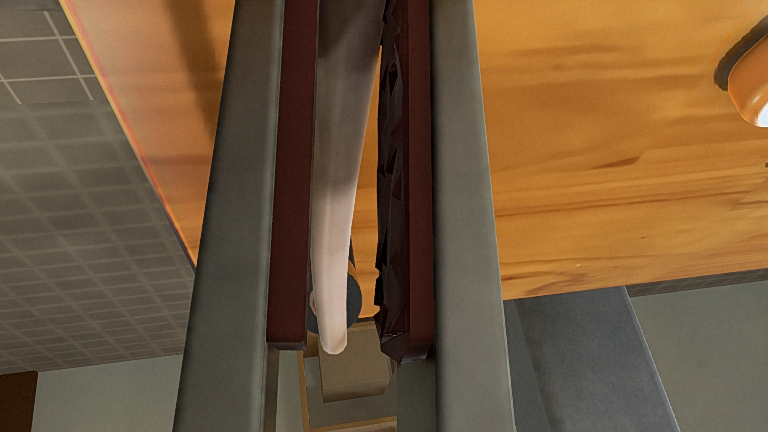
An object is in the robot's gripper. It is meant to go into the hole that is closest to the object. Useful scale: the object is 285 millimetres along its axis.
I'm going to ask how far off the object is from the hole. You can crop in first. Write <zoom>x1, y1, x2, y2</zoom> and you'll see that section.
<zoom>270, 250, 450, 430</zoom>
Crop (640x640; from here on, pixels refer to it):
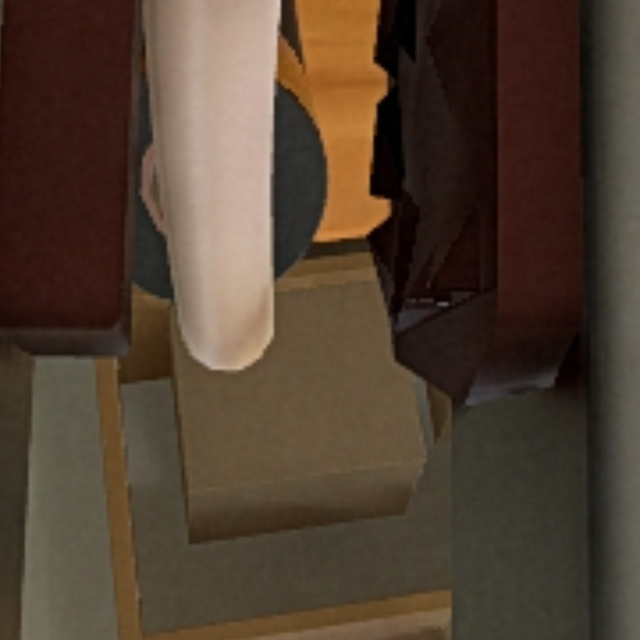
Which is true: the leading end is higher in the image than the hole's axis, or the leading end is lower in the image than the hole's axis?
Lower
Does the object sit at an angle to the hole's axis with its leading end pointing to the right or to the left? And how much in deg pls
Right, 1°
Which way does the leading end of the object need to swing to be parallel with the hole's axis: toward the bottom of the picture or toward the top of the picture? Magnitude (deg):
Up, 29°
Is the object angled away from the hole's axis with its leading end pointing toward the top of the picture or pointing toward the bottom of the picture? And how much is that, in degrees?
Down, 29°
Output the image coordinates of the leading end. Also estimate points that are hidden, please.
(227, 323)
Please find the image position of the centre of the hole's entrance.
(203, 182)
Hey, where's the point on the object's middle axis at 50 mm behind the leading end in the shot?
(215, 143)
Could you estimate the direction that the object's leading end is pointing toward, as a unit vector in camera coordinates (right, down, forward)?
[-0.06, 0.45, 0.89]
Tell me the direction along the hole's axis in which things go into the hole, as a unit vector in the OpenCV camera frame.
[-0.08, -0.04, 1.00]
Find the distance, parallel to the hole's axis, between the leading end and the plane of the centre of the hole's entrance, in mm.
Hard to tell when looking along the axis: about 8 to 31 mm. A look from the side would settle it.
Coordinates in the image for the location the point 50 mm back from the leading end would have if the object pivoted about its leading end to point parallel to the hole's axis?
(225, 508)
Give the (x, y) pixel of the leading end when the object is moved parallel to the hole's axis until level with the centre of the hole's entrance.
(227, 263)
